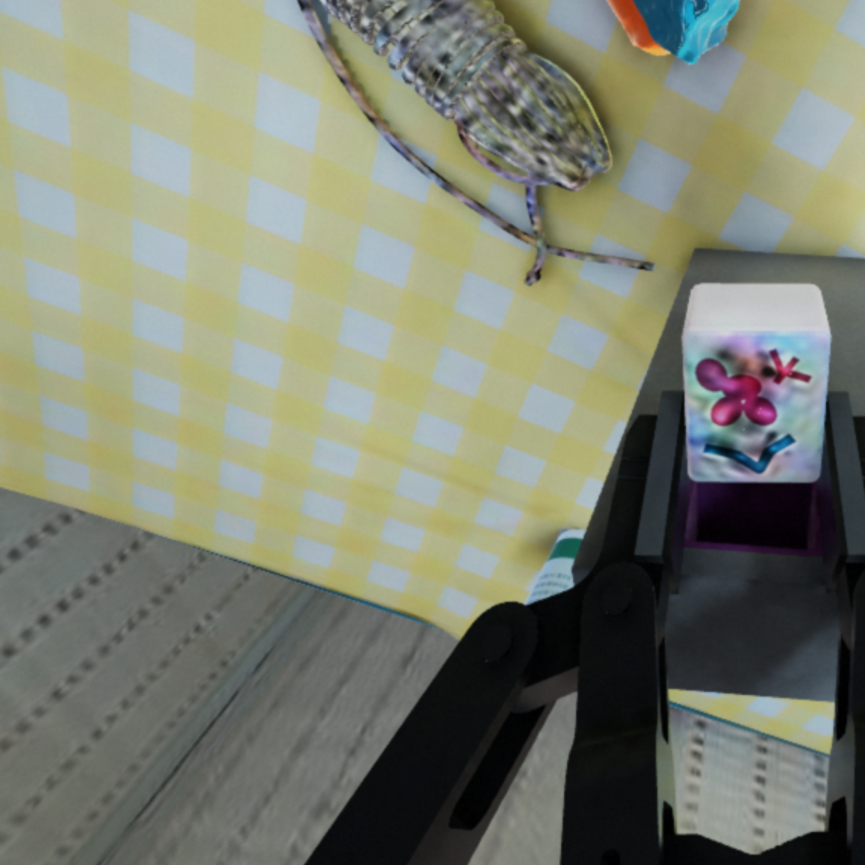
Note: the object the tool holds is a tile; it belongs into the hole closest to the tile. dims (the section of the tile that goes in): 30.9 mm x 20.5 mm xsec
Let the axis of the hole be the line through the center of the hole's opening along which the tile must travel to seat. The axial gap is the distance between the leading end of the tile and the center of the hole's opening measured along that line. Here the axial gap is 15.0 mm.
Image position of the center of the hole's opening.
[752, 505]
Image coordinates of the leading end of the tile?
[753, 451]
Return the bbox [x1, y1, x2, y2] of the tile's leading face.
[688, 421, 819, 486]
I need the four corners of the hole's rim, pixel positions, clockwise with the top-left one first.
[697, 467], [813, 475], [816, 550], [682, 540]
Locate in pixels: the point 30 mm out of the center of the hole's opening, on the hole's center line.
[756, 416]
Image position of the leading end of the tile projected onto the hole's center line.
[754, 463]
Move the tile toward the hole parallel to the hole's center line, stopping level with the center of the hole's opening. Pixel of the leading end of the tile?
[752, 493]
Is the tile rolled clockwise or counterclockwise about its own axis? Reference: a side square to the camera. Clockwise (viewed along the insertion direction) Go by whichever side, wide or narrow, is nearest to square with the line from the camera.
Counterclockwise
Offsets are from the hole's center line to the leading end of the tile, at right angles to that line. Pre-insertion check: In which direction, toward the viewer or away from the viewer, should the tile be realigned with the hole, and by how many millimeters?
Toward the viewer, 4 mm
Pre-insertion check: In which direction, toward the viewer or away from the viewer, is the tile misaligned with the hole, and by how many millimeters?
Away from the viewer, 4 mm
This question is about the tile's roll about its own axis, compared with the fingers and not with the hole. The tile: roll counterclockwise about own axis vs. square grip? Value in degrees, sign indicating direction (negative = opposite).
0
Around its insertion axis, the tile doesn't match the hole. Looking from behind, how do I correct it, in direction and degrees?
Clockwise by 4°
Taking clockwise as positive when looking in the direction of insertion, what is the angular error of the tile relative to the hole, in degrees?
-4°
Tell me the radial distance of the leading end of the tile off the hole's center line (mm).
4 mm
